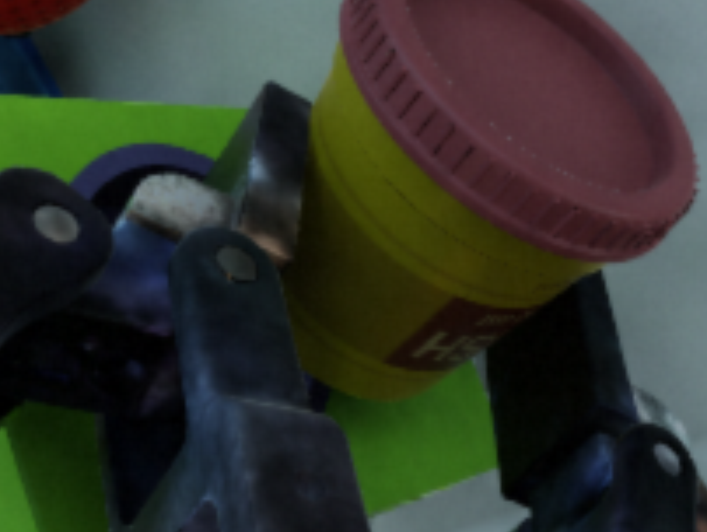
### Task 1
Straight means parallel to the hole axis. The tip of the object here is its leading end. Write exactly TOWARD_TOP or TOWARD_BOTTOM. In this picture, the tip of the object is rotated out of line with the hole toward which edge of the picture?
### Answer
TOWARD_BOTTOM
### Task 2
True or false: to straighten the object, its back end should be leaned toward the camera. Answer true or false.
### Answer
false
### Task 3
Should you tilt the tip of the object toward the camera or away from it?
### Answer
toward
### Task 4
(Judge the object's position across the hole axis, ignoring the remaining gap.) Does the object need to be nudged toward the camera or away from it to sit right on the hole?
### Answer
Toward it
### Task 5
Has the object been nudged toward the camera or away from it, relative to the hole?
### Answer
Away from it
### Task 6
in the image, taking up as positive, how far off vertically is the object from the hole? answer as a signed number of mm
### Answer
-11.1 mm
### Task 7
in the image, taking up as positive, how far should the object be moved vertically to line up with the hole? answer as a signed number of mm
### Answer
+11.1 mm
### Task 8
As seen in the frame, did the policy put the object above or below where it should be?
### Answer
Below
